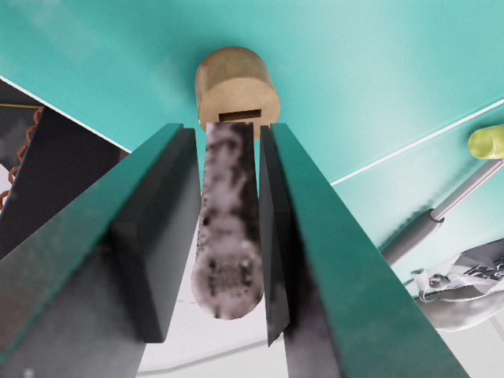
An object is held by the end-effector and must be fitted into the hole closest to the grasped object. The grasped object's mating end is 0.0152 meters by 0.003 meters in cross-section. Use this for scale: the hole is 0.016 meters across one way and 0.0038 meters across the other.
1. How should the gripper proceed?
Swing the object's back end 11 degrees to the right and 19 degrees nearer to the camera, pivoting on its leading end. Move the object 4 mm to the right and 10 mm further from the camera. Then guide it straight in.
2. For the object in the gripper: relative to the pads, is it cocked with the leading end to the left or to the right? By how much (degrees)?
0 degrees
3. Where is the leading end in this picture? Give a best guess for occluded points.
(230, 123)
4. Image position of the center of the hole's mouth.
(240, 115)
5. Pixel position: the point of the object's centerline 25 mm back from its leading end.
(229, 201)
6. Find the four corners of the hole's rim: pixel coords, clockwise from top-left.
(218, 113), (261, 108), (261, 117), (219, 121)
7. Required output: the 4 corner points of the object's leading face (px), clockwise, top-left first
(206, 121), (253, 121), (253, 126), (207, 126)
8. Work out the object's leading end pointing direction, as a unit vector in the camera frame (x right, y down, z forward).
[-0.02, -0.96, 0.28]
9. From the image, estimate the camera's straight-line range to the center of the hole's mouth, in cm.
10.5 cm
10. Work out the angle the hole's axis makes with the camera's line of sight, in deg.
40
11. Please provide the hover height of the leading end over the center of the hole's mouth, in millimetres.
15
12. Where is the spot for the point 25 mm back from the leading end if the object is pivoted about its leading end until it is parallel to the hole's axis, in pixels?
(243, 187)
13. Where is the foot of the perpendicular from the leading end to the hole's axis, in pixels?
(246, 142)
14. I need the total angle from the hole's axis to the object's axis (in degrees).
22
